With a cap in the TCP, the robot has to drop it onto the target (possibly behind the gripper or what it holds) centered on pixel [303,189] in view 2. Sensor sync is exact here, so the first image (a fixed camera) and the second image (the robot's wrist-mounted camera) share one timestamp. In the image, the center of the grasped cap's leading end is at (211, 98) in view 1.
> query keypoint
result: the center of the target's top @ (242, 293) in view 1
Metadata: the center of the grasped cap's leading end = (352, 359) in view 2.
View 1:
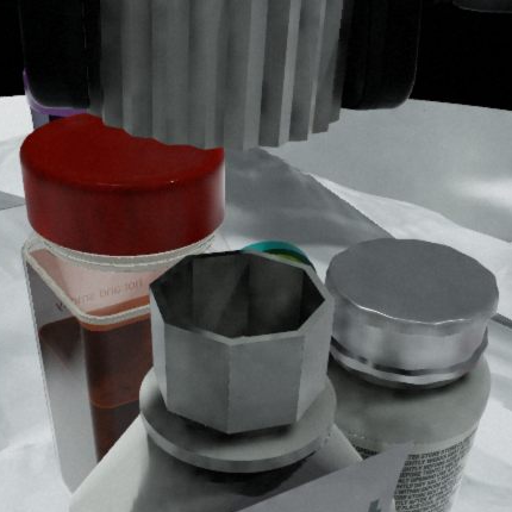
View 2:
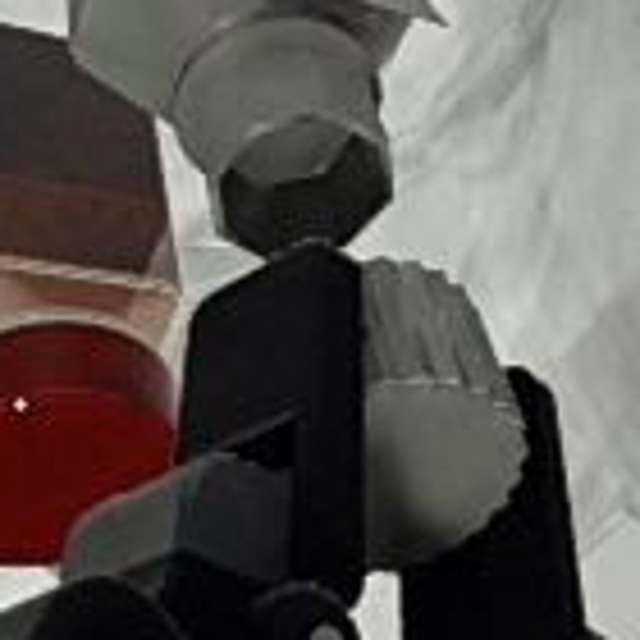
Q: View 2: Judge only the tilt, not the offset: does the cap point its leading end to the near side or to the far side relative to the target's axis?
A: far side
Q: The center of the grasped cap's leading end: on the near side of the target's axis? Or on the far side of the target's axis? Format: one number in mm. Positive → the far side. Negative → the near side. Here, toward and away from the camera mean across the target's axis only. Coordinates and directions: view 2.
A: +5.3
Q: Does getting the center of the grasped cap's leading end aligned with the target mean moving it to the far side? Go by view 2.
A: no
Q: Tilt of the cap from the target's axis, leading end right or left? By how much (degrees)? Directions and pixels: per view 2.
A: 0 deg
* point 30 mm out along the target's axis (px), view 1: (250, 77)
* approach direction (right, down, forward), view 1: [-0.04, 0.74, 0.67]
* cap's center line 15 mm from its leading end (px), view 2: (381, 458)
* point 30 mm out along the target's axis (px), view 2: (352, 351)
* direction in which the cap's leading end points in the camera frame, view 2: [-0.24, -0.50, 0.83]
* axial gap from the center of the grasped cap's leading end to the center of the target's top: 26.6 mm
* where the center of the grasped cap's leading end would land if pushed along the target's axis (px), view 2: (310, 216)
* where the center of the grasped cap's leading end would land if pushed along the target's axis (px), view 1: (210, 284)
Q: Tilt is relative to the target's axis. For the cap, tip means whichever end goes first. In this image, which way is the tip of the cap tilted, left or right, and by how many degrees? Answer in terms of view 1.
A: Left, 2 degrees
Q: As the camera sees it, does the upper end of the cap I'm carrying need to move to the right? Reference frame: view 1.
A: No
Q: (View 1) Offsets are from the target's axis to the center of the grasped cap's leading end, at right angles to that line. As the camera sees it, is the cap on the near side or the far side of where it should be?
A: the far side
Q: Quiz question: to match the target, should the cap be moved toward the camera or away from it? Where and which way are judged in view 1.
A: Toward it
